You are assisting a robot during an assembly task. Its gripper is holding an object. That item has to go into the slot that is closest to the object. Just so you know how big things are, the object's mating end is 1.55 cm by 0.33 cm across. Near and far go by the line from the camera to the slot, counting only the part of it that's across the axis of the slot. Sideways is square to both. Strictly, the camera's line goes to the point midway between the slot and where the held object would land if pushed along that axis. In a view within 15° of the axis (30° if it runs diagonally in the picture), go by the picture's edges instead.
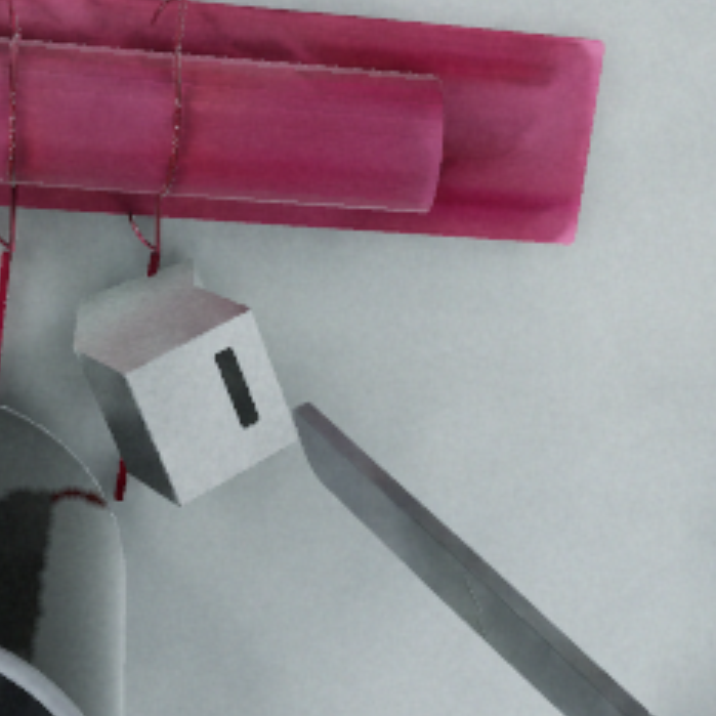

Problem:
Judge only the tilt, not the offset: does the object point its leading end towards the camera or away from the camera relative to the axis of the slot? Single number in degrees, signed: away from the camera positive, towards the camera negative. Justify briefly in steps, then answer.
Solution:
Leading end at (307, 435)
50 mm back along its center line: (426, 544)
If it were straight, that would be at (468, 516)
The difference has a component of 22.9 px towards the camera
At about 5.26 px/mm, that's 22.9 / 5.26 = 4.4 mm
Its tail end leans asin(4.4 / 50) = 5° that way, so its leading end points away from the camera
Answer: 5
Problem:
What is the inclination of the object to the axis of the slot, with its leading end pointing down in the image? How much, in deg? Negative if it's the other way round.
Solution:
-7
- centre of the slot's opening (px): (237, 388)
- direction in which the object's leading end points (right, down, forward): [-0.44, -0.34, 0.83]
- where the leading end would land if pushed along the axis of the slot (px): (228, 395)
